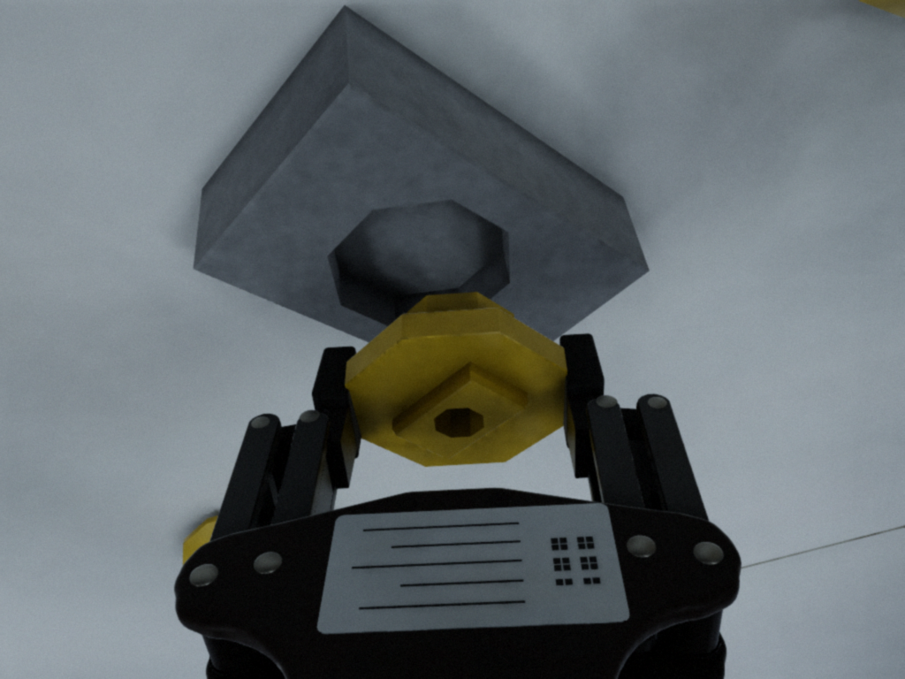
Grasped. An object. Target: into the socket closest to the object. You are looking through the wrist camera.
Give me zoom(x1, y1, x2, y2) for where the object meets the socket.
zoom(220, 120, 580, 480)
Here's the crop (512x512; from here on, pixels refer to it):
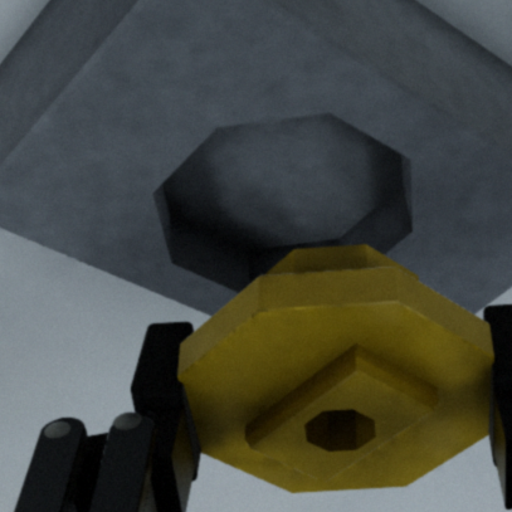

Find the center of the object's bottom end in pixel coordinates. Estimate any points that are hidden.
(336, 303)

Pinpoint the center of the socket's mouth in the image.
(287, 213)

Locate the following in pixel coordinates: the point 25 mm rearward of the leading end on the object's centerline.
(340, 423)

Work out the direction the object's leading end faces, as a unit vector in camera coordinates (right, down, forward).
[-0.02, -0.75, 0.66]

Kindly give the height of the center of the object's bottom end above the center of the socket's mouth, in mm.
24.4 mm

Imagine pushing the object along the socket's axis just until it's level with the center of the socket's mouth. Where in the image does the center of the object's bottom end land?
(320, 199)

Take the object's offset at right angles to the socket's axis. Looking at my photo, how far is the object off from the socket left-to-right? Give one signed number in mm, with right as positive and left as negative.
+6.4 mm

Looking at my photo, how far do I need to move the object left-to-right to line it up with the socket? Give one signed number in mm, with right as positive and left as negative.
-6.4 mm

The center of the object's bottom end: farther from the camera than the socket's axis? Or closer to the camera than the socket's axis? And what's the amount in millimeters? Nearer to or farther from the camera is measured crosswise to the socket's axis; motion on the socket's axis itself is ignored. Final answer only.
closer, 2.3 mm

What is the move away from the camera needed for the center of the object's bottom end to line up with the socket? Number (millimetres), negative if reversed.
2.3

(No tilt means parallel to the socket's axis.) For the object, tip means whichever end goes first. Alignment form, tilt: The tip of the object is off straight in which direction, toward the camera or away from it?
The tip is off straight by 3° away from the camera.

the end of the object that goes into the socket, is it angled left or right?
right

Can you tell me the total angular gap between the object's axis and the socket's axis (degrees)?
6°
